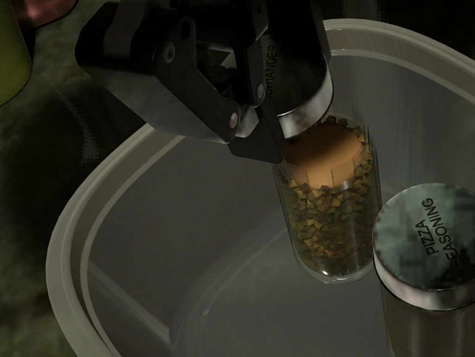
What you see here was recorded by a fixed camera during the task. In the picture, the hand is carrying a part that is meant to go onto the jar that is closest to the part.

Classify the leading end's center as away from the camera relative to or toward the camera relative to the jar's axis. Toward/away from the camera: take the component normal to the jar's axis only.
away
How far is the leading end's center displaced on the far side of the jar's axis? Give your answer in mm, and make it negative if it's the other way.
17
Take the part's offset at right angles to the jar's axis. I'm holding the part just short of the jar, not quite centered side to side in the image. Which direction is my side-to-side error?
Leftward.
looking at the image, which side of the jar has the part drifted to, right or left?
left
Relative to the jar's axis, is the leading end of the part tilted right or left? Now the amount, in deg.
right, 2.7°
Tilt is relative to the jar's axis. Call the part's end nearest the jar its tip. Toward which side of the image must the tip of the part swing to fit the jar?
Left
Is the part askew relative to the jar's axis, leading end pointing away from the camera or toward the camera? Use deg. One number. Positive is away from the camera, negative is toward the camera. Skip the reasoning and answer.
-1.3
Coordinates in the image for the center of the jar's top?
(319, 133)
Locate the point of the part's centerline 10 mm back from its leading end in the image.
(272, 81)
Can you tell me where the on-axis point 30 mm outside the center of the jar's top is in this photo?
(310, 80)
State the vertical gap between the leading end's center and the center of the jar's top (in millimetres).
5 mm
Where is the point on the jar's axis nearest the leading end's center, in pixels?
(318, 125)
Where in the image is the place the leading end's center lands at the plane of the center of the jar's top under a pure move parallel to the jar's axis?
(279, 106)
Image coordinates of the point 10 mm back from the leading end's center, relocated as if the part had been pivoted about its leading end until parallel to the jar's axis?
(273, 81)
